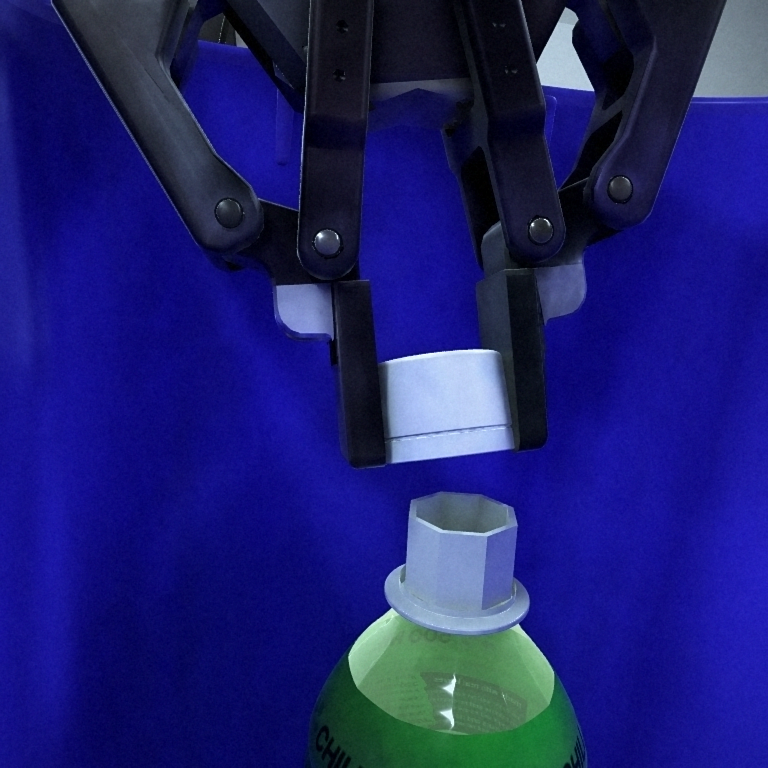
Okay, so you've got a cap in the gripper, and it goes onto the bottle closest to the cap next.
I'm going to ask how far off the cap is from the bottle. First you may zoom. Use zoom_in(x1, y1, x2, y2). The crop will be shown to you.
zoom_in(250, 320, 540, 610)
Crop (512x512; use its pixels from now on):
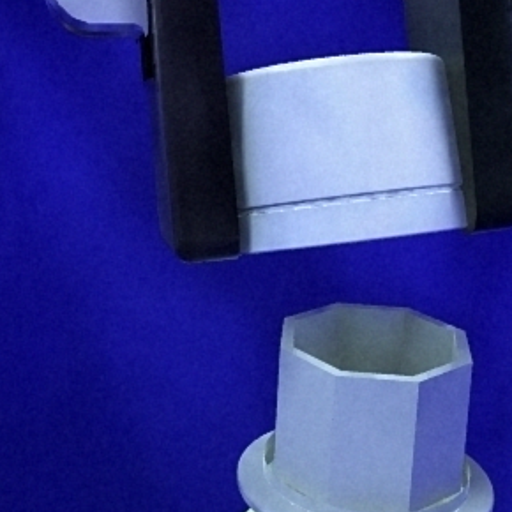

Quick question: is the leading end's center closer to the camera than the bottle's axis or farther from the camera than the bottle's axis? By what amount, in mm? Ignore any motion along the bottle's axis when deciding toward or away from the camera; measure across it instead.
1.3 mm closer

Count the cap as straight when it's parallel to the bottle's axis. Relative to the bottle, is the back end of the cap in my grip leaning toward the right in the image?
No

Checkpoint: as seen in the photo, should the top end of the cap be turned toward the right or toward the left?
right

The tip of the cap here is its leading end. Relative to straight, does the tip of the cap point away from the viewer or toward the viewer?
toward

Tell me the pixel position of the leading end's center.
(343, 243)

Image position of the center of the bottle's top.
(374, 339)

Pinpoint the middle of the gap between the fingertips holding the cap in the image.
(338, 238)

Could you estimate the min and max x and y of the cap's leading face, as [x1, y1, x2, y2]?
[221, 228, 468, 257]

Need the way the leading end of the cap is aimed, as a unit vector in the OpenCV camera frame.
[0.12, 0.99, -0.10]

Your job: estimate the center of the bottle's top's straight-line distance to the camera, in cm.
15.4 cm

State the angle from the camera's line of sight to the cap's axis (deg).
89

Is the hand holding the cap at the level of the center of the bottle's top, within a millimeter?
no

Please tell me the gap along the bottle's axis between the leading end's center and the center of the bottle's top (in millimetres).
12.6

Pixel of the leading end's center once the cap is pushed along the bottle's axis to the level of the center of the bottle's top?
(337, 340)

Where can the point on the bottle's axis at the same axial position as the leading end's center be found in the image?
(381, 242)

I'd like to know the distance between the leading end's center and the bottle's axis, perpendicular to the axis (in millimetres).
4.7
